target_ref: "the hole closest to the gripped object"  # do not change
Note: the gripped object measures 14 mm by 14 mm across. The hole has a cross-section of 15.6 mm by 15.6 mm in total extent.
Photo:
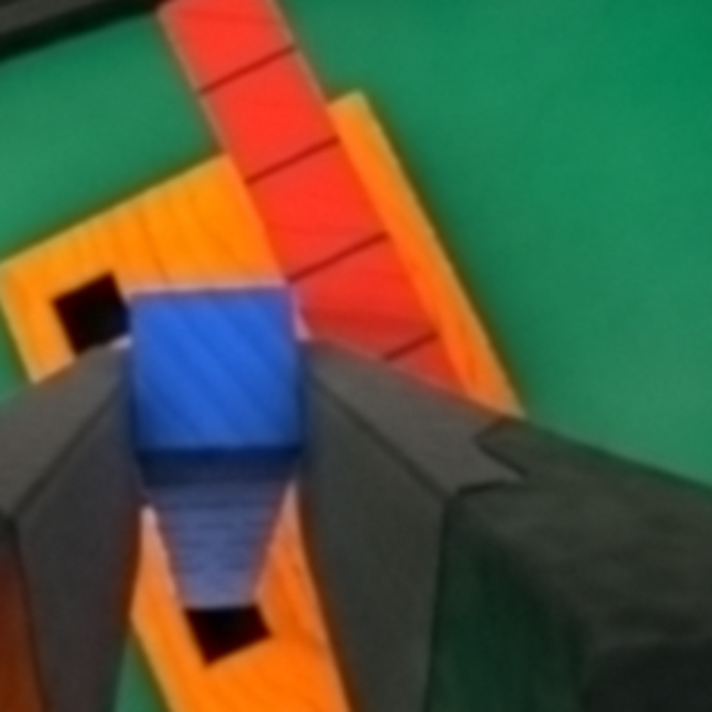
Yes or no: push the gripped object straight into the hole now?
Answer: No. Swing the gripped object's tail end 10.2 degrees to the left and 5.3 degrees toward the bottom of the picture, pivoting on its leading end. Turn it 20.7 degrees anticlockwise, as seen from its tail end. Shift the gripped object 0.004 m to the left and 0.009 m toward the bottom of the picture. Then guide it straight in.
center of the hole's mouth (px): (223, 618)
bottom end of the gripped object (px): (214, 568)
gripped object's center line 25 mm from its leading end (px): (214, 550)
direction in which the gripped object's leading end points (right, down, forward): [-0.01, 0.26, 0.96]
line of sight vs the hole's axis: 9.9 degrees
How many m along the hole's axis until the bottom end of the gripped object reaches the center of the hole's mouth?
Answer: Can't tell exactly from nearly end-on: about 0.012 to 0.041 m. A side view would help.
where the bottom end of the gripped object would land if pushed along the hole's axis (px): (242, 572)
